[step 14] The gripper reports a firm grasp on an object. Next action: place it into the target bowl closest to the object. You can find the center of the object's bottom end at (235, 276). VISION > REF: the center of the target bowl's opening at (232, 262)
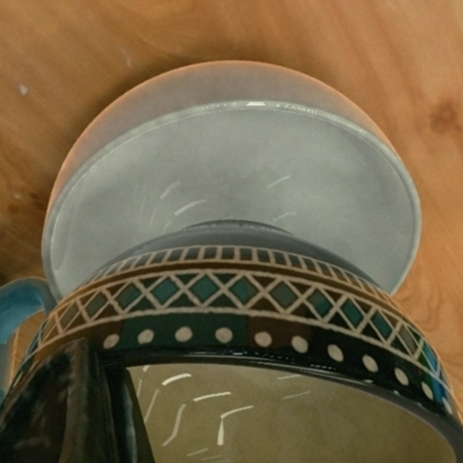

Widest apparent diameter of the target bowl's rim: 366 px
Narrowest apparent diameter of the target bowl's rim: 255 px
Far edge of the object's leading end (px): (245, 325)
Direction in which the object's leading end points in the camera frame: [0.11, -0.70, 0.70]
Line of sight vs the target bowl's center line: 47°
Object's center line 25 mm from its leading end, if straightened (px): (247, 343)
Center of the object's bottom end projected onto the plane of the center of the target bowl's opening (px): (232, 261)
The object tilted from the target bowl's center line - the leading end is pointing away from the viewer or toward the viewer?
Toward
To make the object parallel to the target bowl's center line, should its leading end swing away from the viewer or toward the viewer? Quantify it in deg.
5° away
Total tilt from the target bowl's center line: 11°
